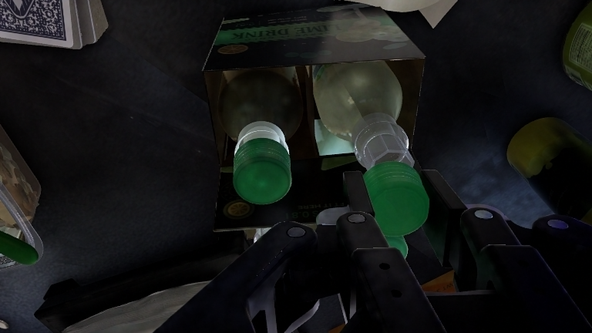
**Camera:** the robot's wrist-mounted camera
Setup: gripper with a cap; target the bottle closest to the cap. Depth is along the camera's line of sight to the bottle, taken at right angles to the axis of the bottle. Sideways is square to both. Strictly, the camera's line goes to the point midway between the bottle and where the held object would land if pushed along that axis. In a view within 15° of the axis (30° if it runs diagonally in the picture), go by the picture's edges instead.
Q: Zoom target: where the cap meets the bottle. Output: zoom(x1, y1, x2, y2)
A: zoom(330, 120, 440, 230)
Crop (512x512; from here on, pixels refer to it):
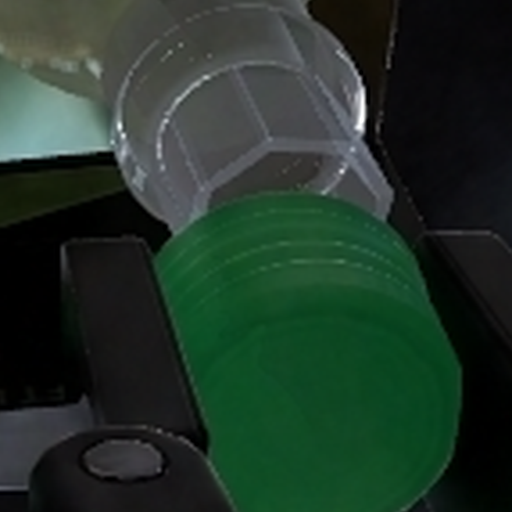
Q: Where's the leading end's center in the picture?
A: (273, 310)
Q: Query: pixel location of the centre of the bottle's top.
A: (287, 225)
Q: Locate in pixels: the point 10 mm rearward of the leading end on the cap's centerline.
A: (294, 373)
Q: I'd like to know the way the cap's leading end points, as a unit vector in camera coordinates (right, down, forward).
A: [0.02, -0.48, 0.88]
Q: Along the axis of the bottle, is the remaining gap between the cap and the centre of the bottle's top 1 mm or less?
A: No
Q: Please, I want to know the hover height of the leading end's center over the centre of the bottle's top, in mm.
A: 12.6
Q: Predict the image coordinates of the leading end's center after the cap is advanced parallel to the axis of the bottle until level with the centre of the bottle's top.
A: (237, 229)
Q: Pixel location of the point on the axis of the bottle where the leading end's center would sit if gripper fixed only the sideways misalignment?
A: (325, 306)
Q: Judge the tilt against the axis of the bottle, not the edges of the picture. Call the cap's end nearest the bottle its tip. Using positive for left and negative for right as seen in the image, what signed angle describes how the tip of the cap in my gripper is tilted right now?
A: -3°
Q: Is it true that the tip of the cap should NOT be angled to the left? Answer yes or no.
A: no
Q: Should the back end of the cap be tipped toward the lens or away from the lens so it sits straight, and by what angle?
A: Away from the lens, 8°
